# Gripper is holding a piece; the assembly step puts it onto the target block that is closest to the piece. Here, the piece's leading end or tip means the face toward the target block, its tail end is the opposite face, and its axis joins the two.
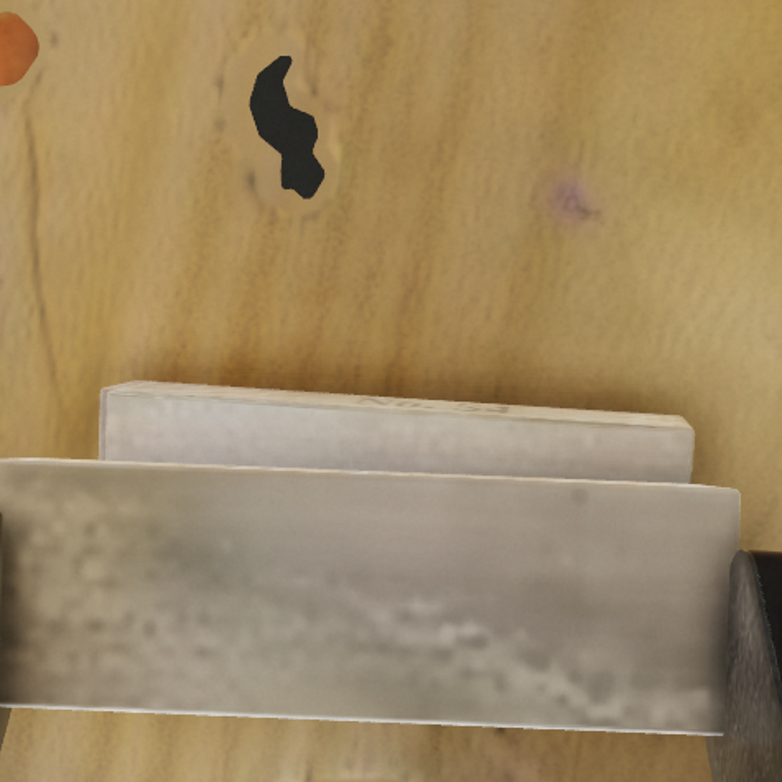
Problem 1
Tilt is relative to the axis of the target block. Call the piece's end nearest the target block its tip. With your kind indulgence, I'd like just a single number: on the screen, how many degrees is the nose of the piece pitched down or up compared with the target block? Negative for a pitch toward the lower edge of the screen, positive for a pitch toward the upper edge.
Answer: -8°
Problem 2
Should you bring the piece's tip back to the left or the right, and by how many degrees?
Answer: The right, 11°
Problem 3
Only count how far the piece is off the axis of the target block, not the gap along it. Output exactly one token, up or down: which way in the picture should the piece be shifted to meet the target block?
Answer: up
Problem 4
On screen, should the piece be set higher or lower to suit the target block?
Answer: higher
